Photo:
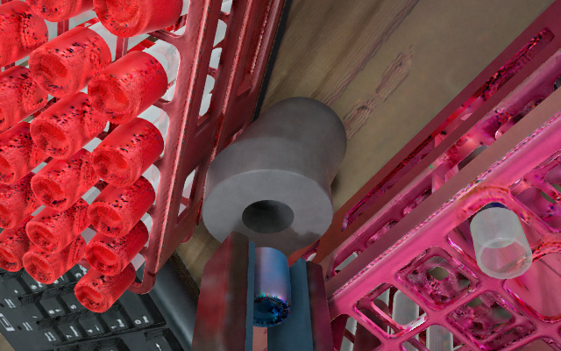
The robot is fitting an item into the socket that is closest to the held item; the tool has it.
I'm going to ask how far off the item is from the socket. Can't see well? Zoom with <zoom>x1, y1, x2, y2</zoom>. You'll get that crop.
<zoom>190, 140, 390, 340</zoom>
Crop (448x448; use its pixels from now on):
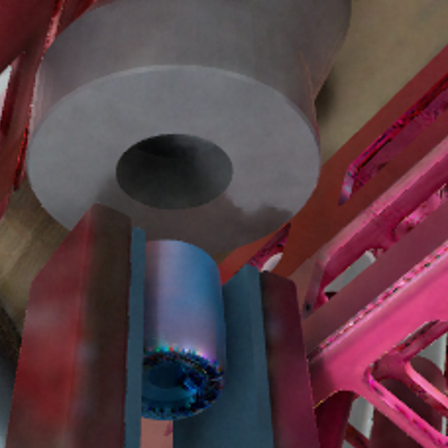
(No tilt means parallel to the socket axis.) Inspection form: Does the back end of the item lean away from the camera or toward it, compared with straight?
The back end leans 10° toward the camera.
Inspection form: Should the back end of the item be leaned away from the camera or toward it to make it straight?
The back end should be leaned 10° away from the camera.
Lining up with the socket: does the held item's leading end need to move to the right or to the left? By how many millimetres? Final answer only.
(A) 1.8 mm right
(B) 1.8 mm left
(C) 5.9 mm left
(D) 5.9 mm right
A
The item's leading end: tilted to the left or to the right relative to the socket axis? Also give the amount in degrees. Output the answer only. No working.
3° left
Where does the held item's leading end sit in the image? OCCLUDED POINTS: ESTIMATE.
[162, 280]
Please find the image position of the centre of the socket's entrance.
[174, 173]
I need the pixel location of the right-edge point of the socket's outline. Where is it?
[233, 172]
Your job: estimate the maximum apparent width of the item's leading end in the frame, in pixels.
115
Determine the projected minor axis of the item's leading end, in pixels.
81
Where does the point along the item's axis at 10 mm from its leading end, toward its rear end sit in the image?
[165, 335]
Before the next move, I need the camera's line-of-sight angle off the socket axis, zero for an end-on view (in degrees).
50
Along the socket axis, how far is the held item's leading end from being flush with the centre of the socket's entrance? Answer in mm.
19.5 mm
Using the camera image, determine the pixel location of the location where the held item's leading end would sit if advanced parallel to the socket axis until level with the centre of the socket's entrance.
[162, 174]
